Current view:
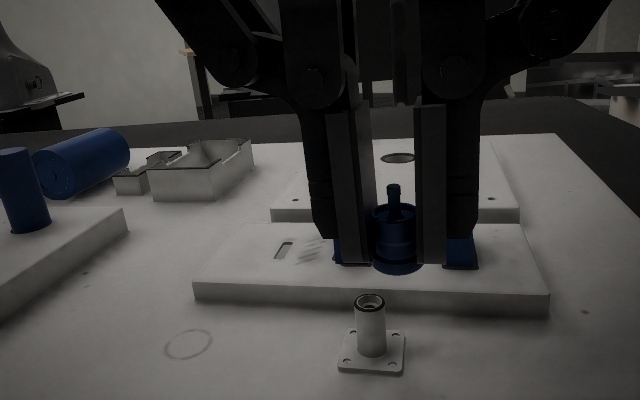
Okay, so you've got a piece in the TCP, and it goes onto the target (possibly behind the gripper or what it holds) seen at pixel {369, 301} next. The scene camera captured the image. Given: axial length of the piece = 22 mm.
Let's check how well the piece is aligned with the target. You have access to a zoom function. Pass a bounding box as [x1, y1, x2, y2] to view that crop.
[290, 160, 500, 370]
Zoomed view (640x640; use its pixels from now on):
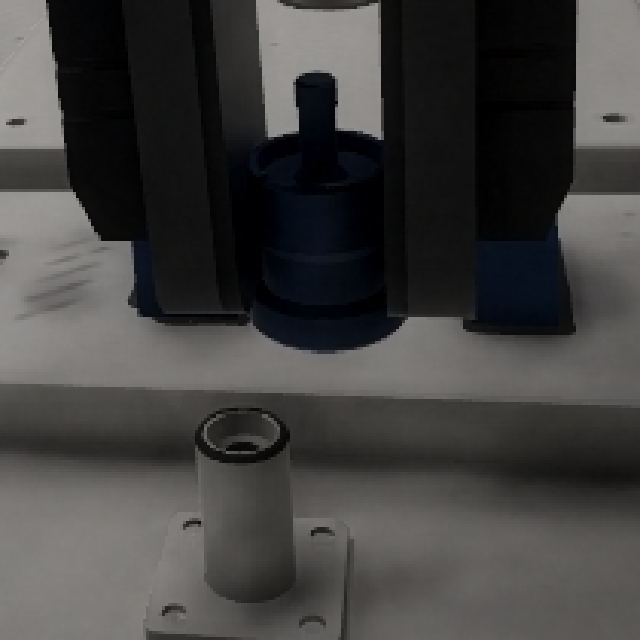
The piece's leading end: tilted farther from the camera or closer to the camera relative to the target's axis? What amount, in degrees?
Farther, 1°
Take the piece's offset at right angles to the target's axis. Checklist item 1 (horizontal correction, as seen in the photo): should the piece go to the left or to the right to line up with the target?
Left
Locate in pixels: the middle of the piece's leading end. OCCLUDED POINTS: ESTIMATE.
[328, 312]
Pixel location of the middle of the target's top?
[241, 431]
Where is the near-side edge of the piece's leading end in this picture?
[333, 355]
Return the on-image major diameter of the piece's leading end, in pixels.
161 px
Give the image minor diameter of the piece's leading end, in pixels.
80 px
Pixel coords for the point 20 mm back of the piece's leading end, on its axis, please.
[315, 96]
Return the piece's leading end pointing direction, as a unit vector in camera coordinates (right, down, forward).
[0.11, 0.92, 0.37]
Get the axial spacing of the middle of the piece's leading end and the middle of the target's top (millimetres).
11 mm
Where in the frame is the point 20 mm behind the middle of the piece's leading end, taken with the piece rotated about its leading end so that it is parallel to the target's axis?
[320, 94]
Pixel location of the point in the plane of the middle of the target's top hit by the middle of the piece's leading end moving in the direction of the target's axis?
[332, 424]
